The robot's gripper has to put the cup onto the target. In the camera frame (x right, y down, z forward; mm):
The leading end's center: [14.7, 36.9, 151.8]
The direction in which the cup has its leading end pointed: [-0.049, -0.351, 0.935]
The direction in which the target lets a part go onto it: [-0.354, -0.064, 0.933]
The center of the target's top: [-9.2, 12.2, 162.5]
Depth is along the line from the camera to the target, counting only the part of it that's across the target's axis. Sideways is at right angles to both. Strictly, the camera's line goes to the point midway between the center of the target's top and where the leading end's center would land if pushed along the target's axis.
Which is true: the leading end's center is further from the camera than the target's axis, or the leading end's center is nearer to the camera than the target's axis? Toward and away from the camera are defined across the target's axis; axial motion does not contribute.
Further

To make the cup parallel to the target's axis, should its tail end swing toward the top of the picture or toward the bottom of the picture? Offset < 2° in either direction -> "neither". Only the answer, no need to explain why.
Up

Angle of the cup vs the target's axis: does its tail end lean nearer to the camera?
Yes

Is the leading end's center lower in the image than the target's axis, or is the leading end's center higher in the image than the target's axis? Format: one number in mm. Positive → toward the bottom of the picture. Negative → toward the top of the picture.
10.9
